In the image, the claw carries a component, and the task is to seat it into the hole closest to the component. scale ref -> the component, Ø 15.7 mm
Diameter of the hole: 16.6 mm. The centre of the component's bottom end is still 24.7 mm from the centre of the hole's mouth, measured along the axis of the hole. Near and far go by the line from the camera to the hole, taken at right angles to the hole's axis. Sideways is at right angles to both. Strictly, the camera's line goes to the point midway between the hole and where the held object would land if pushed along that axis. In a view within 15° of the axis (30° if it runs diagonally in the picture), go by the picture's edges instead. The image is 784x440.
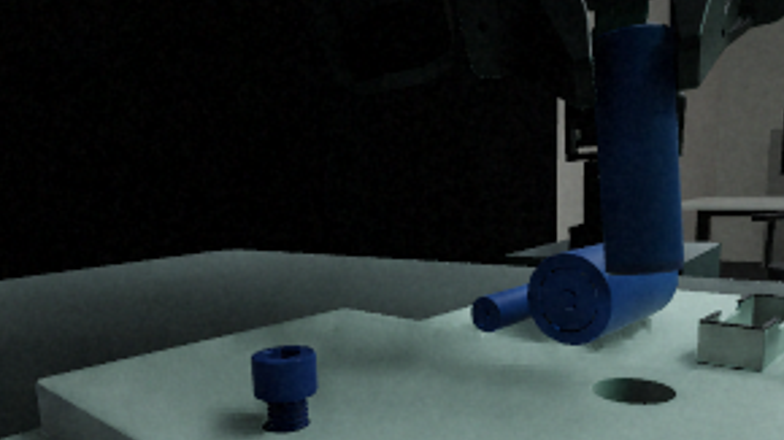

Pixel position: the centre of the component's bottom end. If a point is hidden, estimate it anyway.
[644, 271]

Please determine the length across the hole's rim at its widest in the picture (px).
85 px

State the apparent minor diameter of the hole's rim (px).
25 px

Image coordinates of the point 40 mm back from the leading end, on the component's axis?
[633, 80]

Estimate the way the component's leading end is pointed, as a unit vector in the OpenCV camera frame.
[0.09, 0.99, 0.09]

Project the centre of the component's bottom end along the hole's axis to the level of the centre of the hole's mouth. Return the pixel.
[640, 382]

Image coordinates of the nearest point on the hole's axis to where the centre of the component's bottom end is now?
[635, 275]

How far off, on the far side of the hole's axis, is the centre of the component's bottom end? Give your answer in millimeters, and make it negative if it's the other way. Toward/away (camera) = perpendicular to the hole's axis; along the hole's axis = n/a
5.6

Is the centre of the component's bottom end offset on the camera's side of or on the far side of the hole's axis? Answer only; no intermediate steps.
Far side

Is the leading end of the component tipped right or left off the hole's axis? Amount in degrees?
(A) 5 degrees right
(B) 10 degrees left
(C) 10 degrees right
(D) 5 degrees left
A

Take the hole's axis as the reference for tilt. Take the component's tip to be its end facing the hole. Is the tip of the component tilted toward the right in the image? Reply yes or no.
yes

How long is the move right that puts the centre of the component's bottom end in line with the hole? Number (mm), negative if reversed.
-1.6

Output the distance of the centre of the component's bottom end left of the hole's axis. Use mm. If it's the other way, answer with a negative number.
-1.6

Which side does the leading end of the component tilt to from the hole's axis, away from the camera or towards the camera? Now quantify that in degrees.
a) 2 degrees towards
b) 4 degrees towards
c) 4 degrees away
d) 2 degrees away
b

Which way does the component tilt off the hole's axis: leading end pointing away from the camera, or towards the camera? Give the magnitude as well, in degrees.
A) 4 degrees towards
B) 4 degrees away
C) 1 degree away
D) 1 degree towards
A

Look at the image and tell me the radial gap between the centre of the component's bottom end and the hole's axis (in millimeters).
5.8 mm
